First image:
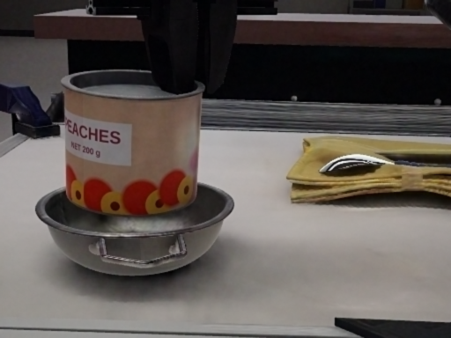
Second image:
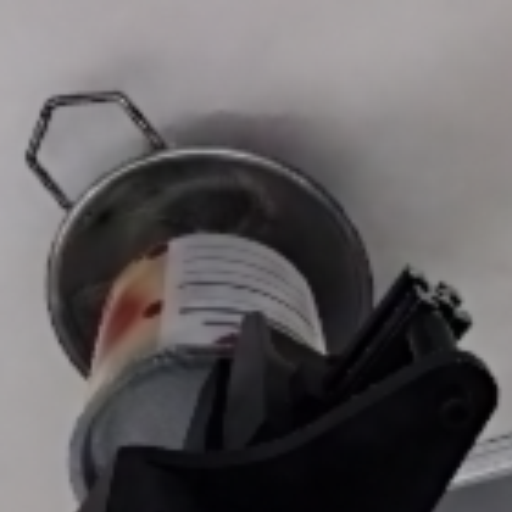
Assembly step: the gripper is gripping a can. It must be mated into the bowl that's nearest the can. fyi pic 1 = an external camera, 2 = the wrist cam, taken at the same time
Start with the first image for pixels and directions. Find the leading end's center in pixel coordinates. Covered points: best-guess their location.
(132, 192)

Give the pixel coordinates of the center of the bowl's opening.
(136, 201)

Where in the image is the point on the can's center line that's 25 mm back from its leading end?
(133, 144)

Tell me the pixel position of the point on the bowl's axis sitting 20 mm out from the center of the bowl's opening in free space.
(135, 163)

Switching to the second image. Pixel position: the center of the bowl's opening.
(208, 300)

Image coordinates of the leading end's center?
(210, 327)

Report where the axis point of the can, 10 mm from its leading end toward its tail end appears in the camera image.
(210, 348)

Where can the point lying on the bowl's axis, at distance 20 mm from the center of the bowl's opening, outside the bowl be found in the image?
(203, 338)

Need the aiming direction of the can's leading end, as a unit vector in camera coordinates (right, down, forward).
[-0.01, -0.38, 0.93]

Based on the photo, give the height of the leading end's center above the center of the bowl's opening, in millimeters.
6.4

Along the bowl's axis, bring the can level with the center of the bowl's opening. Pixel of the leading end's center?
(211, 315)

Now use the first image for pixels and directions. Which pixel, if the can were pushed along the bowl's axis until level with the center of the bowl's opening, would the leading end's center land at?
(132, 205)

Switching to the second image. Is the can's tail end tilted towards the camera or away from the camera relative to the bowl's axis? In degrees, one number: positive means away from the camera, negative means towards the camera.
1

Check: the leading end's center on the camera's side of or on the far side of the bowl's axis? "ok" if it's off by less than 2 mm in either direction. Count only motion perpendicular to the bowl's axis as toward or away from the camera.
Far side

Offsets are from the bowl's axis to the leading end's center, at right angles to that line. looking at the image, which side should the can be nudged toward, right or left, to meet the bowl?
left

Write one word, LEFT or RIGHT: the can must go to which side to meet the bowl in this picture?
LEFT

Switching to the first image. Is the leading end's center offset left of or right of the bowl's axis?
Left

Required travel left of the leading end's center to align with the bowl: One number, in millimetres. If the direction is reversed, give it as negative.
-2.0
